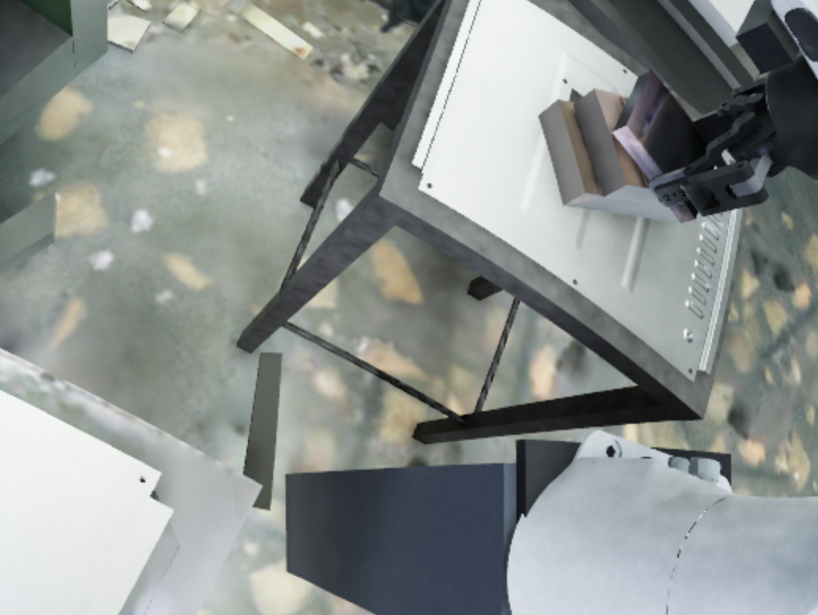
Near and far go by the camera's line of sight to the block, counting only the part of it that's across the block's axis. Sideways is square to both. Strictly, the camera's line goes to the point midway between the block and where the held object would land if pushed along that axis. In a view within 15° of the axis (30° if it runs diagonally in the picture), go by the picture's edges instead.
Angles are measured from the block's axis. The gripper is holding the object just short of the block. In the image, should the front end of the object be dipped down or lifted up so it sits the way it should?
down
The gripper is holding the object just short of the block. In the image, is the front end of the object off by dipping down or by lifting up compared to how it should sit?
up
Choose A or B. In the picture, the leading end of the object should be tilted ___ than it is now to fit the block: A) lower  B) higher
A
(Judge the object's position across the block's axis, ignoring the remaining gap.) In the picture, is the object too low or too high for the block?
It's too low in the picture.
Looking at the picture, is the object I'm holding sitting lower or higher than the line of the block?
lower
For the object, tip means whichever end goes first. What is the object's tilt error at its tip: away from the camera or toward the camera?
The tip is off by 2° toward the camera.
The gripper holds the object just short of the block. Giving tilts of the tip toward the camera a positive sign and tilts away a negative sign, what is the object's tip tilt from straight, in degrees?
+2°
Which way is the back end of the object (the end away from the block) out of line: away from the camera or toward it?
Away from the camera
